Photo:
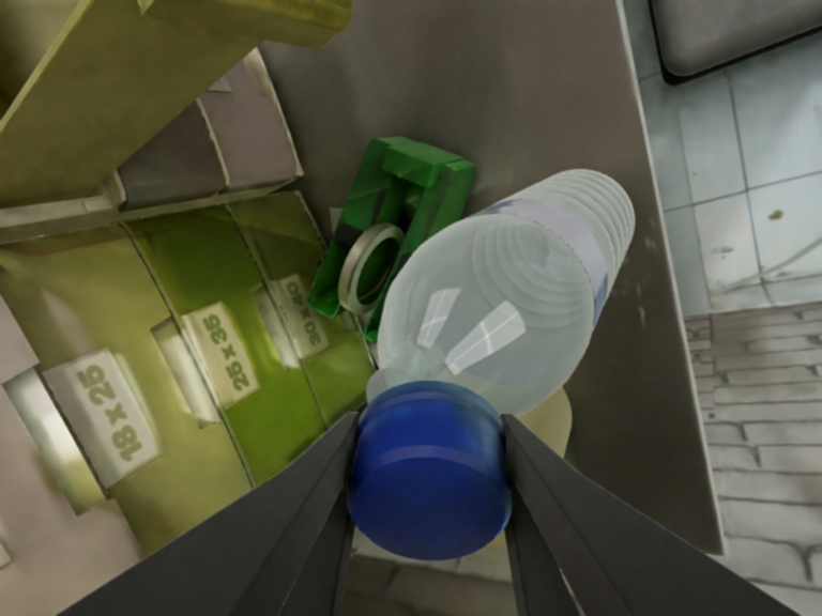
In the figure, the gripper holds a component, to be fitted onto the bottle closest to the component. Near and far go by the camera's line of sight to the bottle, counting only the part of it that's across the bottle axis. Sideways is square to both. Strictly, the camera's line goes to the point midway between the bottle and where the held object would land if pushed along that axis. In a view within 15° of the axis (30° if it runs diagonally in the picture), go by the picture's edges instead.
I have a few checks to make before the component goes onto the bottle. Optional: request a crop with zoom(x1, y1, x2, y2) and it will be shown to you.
zoom(250, 156, 710, 616)
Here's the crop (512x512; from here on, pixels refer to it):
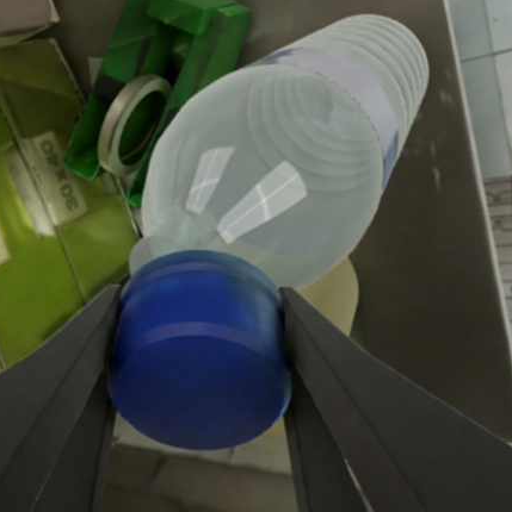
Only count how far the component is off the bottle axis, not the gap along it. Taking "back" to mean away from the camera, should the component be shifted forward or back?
back
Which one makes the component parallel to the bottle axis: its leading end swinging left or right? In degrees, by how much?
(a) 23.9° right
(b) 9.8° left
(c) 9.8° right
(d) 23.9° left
a
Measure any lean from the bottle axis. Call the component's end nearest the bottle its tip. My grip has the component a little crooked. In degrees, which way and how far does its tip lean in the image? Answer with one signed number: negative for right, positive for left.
23.9°
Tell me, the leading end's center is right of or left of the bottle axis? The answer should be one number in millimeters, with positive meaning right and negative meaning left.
12.1
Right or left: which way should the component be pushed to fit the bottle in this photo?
It should be pushed to the left.
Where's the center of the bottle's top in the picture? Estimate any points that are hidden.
(167, 277)
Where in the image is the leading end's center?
(200, 316)
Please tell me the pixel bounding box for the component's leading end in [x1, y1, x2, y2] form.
[118, 249, 284, 374]
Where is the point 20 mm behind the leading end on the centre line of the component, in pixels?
(198, 397)
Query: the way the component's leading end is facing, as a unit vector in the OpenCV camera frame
[0.06, -0.46, 0.88]
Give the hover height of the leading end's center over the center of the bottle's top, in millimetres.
24.0 mm
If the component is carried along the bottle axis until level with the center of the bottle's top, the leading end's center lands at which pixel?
(243, 261)
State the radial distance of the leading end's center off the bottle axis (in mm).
25.5 mm
